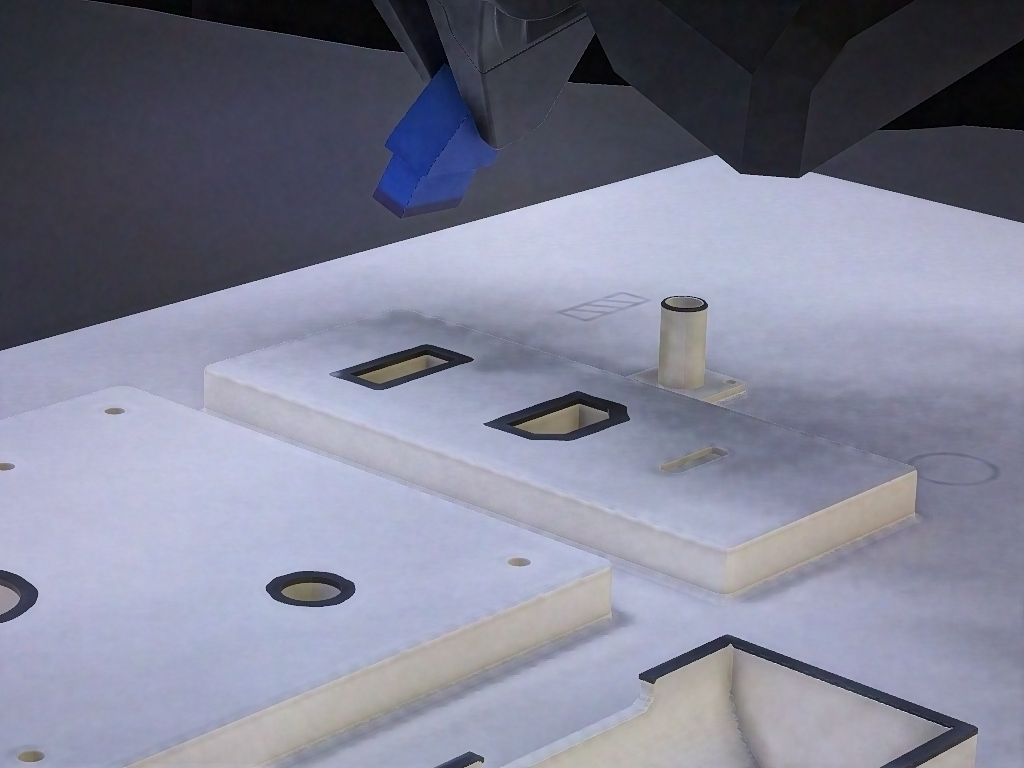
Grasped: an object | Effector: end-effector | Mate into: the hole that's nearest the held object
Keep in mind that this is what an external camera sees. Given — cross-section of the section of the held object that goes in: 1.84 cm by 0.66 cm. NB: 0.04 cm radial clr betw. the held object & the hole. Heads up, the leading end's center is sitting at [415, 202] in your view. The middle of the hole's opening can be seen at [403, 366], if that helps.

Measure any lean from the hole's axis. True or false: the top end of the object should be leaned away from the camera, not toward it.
True
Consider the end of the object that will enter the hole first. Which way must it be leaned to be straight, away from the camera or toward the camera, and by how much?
Toward the camera, 9°
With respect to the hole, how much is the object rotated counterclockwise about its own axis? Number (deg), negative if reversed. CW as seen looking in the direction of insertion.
10
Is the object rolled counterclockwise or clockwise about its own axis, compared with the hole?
Counterclockwise
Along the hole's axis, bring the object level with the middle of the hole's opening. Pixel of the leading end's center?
[413, 358]
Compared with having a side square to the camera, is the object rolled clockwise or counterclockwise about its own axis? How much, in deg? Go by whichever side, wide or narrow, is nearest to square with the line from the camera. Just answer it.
26° clockwise
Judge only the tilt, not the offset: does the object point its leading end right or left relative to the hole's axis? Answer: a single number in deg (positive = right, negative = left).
-24
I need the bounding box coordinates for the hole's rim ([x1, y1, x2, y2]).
[348, 349, 457, 384]
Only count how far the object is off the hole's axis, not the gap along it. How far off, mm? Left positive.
-2 mm
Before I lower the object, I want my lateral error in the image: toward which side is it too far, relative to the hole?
The right.
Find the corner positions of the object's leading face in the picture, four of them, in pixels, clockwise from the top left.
[371, 197], [430, 186], [457, 207], [400, 218]
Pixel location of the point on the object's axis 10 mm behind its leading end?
[439, 153]
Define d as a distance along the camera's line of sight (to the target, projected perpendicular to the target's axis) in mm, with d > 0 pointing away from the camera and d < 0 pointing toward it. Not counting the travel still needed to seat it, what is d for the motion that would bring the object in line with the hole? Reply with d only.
-5
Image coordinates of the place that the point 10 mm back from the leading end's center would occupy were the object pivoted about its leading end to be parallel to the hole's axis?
[416, 145]
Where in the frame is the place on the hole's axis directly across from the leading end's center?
[405, 209]
